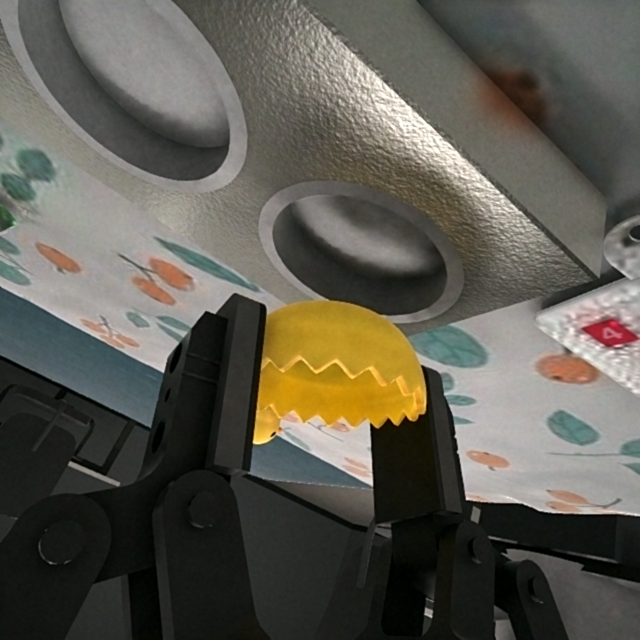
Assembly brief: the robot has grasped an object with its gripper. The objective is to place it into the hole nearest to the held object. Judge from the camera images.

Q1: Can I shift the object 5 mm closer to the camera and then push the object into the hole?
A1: Not yet. Tilt the object's back end 14° left, pivoting on its leading end. Then make that move, and slide it straight in.

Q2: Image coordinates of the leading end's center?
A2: (333, 322)

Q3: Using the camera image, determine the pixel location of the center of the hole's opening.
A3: (355, 263)

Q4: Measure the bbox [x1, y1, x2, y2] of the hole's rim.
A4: [272, 194, 446, 315]

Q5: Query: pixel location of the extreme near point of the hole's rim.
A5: (379, 204)

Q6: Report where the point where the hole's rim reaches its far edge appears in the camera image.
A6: (339, 304)

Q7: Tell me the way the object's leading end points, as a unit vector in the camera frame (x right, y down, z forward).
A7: [0.12, -0.90, 0.43]

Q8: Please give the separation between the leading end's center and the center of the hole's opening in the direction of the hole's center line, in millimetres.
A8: 16

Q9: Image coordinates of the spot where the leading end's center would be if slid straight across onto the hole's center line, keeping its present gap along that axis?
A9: (335, 312)

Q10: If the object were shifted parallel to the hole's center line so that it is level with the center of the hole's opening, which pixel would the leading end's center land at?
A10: (352, 274)
